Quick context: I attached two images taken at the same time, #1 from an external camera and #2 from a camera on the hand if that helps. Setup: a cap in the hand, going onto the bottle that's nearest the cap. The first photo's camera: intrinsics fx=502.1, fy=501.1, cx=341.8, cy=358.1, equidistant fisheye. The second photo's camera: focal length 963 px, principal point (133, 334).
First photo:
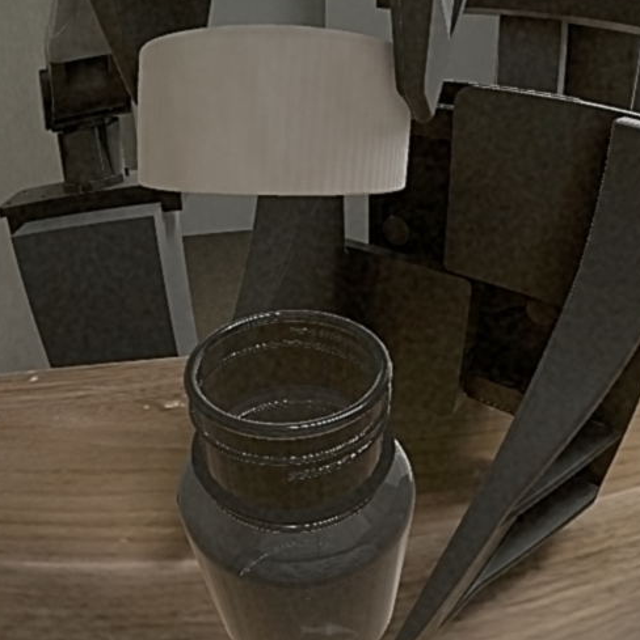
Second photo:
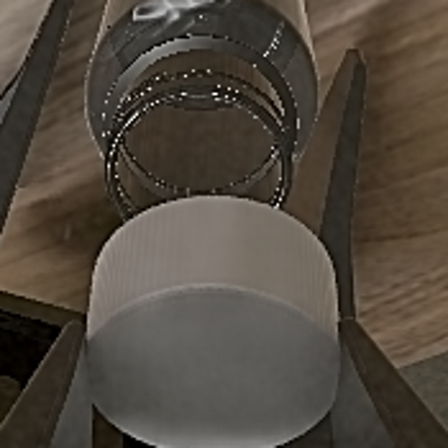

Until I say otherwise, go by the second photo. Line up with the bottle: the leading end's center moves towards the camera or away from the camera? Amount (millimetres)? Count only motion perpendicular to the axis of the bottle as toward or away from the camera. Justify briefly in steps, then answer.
The second photo: leading end at (212, 289), bottle at (197, 177)
The first photo: leading end at (271, 177), bottle at (286, 359)
Let g be the gap along the axis, d the offset away from the second photo's camera, and s the offset to the right in the second photo
s ≈ 3.0 mm
In the second photo it looks 17.1 mm out along the axis: 0.48 g + 0.88 d - 0.02 s = 17.1
In the first photo it looks 25.7 mm out along the axis: 0.82 g + 0.51 d + 0.25 s = 25.7
Solving: g = 27.7 mm, d = 4.4 mm
So: towards, 4.4 mm
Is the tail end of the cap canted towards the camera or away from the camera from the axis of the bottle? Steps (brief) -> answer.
If it were straight, the cap would be seen about 35° from end-on
It's seen about 44° from end-on
Its tail end leans 44 - 35 = 9° away from the camera, so its leading end points towards the camera
So: away
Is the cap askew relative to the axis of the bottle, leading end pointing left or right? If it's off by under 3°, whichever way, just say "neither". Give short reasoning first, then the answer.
Leading end at (212, 289)
10 mm back along its center line: (211, 337)
If it were straight, that would be at (212, 329)
The difference has a component of 0.3 px left
At about 6.8 px/mm, that's 0.3 / 6.8 = 0.0 mm
Its tail end leans asin(0.0 / 10) = 0° that way
So: neither
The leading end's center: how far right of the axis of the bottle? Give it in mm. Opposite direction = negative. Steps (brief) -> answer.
Leading end at (212, 289), bottle at (197, 177)
Gap along the axis ≈ 27.7 mm
Pushed straight on, it lands at (214, 198)
Its miss has a component of 16.9 px right
Scale that way ≈ 5.68 px/mm
Offset = 16.9 / 5.68 = 3.0 mm
So: 3.0
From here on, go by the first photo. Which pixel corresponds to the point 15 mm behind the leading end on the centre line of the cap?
(276, 72)
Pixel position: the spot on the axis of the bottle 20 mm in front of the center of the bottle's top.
(280, 240)
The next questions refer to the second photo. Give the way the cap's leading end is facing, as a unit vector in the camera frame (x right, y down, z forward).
[0.07, -0.73, 0.68]
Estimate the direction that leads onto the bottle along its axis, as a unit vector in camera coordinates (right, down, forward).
[0.07, -0.62, 0.78]
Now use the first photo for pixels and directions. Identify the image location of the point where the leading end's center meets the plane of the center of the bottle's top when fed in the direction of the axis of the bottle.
(280, 341)
